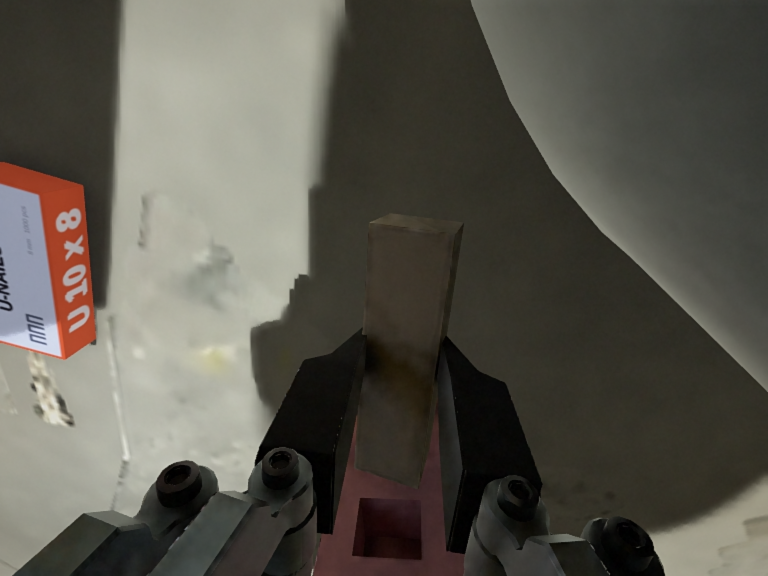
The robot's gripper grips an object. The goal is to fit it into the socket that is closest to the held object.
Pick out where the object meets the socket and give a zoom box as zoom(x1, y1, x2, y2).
zoom(230, 166, 640, 576)
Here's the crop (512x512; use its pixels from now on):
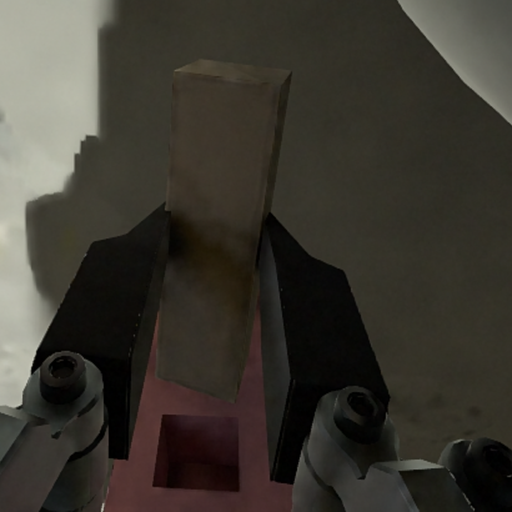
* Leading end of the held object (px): (204, 364)
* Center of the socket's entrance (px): (197, 450)
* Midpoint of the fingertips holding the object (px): (217, 209)
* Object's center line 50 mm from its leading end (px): (221, 208)
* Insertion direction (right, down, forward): [0.06, 0.89, 0.46]
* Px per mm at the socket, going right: 3.2
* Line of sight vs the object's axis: 45°
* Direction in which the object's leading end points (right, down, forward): [-0.08, 0.93, 0.35]
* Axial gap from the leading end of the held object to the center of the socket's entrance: 35.3 mm
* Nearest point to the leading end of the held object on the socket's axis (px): (191, 375)
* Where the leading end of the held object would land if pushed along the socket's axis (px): (208, 438)
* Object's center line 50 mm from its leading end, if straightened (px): (194, 221)

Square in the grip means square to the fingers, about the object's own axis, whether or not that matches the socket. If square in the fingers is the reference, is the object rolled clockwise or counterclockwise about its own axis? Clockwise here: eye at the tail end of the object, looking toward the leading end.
Clockwise

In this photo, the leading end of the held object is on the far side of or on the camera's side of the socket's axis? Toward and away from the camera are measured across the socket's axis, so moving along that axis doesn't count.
Far side

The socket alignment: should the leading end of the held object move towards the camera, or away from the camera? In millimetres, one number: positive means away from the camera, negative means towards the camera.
-3.1

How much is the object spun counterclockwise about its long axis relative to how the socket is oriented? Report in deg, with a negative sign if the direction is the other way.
-14

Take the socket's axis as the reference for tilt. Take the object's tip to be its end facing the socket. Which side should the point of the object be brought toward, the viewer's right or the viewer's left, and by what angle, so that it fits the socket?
The viewer's right, 8°

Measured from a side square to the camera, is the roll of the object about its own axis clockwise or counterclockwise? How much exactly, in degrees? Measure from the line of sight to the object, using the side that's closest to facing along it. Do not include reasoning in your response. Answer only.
Clockwise, 12°

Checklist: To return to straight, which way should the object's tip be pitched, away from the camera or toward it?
The tip should be pitched 6° away from the camera.

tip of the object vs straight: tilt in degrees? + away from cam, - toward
-6°
